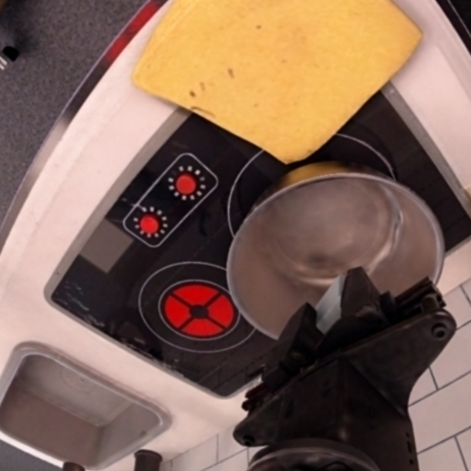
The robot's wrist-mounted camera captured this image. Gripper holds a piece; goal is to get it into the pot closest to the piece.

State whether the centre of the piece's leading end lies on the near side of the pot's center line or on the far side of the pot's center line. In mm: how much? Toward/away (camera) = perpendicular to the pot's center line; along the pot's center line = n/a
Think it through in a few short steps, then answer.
Leading end at [346, 300], pot at [339, 275]
Gap along the axis ≈ 9.7 mm
Pushed straight in, it lands at [343, 288]
Its miss has a component of 13.7 px to the far side
Scale that way ≈ 1.39 px/mm
Offset = 13.7 / 1.39 = 9.9 mm
So: 9.9 mm to the far side
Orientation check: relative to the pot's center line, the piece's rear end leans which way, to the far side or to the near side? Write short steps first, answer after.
Leading end at [346, 300]
10 mm back along its center line: [346, 310]
If it were straight, that would be at [350, 313]
The difference has a component of 3.5 px to the near side
At about 1.36 px/mm, that's 3.5 / 1.36 = 2.6 mm
Its rear end leans asin(2.6 / 10) = 15° that way, so its leading end points to the far side
So: near side
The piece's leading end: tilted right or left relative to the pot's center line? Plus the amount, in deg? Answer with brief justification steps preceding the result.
Leading end at [346, 300]
10 mm back along its center line: [346, 310]
If it were straight, that would be at [350, 313]
The difference has a component of 2.3 px left
At about 1.96 px/mm, that's 2.3 / 1.96 = 1.2 mm
Its rear end leans asin(1.2 / 10) = 7° that way, so its leading end points right
So: 7° right
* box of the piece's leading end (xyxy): [315, 272, 378, 327]
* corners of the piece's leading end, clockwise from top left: [340, 272], [378, 295], [352, 327], [315, 305]
